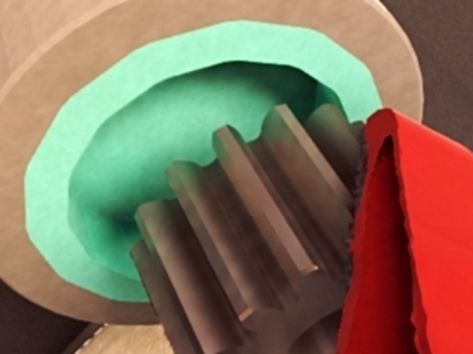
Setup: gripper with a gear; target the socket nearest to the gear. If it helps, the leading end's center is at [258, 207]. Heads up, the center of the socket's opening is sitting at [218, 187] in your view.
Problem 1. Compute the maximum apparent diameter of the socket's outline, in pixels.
298 px

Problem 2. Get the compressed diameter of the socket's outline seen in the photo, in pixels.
204 px

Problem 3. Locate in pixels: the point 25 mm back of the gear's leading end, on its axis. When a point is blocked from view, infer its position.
[334, 335]

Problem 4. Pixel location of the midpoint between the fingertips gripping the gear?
[286, 241]

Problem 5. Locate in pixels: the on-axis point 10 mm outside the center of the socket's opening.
[238, 230]

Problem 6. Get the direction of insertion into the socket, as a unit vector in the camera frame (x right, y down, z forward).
[-0.36, -0.71, 0.61]

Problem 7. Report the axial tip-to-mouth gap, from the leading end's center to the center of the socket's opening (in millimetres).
6.5 mm

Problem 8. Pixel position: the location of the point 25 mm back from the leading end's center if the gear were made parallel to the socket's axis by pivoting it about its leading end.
[321, 335]

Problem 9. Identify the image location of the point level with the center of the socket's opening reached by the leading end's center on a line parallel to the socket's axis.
[244, 179]

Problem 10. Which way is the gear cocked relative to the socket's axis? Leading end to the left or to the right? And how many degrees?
Left, 3.9 degrees

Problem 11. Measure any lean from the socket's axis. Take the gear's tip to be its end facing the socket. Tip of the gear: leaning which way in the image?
Left

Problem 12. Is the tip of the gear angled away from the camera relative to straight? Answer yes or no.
no

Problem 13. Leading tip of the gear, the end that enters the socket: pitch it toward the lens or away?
Away

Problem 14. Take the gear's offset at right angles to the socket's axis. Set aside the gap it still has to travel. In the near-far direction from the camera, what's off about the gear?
It's too far from the camera.

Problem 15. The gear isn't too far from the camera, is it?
Yes, it is.

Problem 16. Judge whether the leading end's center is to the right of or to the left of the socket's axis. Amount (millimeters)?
Right, 4.3 mm

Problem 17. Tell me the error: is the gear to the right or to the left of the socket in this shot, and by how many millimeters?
To the right, 4.3 millimeters
